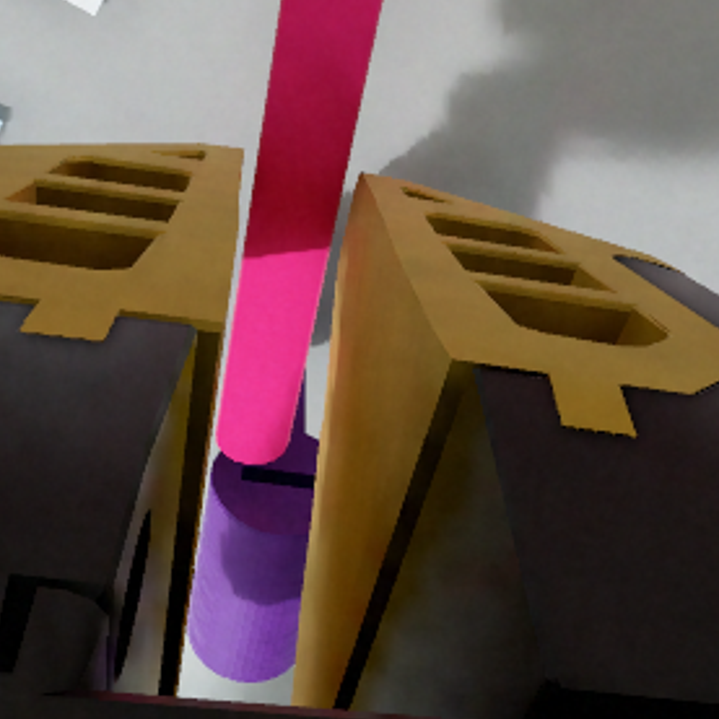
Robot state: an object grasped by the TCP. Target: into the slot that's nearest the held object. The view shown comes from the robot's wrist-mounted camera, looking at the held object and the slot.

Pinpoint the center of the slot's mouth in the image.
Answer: (281, 478)
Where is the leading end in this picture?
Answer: (247, 461)
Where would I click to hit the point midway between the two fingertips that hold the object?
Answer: (292, 219)
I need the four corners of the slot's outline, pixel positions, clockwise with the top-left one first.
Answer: (242, 465), (320, 475), (320, 490), (241, 480)
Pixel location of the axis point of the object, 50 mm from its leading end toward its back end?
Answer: (305, 142)
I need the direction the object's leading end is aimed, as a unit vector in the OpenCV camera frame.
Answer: [-0.18, 0.82, 0.54]
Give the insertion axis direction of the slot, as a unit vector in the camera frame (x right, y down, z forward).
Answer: [-0.19, 0.80, 0.57]
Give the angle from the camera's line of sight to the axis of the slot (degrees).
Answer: 41.8°
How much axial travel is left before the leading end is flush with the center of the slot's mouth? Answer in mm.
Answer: 7 mm
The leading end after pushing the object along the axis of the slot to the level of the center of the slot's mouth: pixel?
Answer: (241, 493)
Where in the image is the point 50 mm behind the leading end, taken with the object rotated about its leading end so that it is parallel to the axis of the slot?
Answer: (308, 149)
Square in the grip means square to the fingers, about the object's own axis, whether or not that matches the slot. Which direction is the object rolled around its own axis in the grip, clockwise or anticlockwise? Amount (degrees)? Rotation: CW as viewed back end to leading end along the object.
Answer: Clockwise, 0.4°
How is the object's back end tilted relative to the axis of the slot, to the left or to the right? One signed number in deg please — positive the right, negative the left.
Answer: -0.5
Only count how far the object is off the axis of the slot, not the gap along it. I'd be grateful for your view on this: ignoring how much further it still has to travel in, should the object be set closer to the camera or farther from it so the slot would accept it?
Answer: farther
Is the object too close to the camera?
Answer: Yes.
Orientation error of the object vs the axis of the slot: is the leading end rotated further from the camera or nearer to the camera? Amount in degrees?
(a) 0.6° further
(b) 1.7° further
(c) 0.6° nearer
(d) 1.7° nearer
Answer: d
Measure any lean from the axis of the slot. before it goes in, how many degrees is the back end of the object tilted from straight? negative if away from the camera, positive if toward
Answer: -1.7°
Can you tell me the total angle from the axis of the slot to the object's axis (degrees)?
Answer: 1.8°
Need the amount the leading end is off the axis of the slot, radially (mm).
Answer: 7 mm
